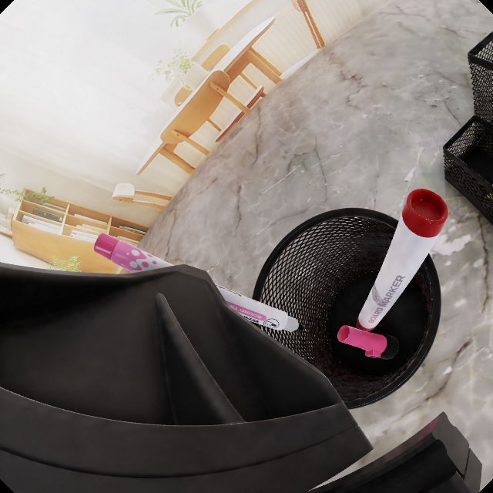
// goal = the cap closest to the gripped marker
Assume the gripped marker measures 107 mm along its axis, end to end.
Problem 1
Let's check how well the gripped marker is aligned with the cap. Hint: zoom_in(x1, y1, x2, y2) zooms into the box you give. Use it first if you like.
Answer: zoom_in(240, 270, 390, 420)
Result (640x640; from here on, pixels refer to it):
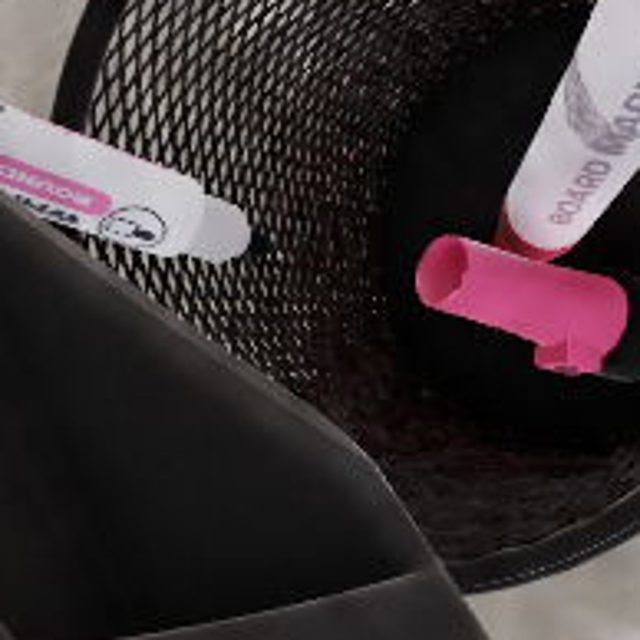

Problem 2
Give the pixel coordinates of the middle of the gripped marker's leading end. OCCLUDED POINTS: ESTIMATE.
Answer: (271, 250)

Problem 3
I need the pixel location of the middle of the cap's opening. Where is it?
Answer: (440, 270)

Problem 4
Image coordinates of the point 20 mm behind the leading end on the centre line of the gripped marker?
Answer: (144, 205)

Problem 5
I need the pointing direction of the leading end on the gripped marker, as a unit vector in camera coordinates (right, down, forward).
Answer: [0.85, 0.43, 0.32]

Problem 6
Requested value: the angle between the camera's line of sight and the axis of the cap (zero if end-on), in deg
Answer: 49

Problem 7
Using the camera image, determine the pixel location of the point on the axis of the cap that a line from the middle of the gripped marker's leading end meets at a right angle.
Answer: (282, 215)

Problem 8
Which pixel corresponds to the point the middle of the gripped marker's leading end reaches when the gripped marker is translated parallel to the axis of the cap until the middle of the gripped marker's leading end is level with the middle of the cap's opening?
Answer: (431, 301)

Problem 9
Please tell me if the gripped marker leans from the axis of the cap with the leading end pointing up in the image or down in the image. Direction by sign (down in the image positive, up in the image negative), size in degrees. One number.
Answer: 0

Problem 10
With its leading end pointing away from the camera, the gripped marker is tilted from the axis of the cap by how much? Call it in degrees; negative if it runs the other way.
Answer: 8

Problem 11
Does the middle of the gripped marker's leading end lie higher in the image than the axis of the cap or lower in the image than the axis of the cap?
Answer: Lower

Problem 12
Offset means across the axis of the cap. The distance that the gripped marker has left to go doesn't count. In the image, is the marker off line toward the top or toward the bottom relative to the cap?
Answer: Toward the bottom
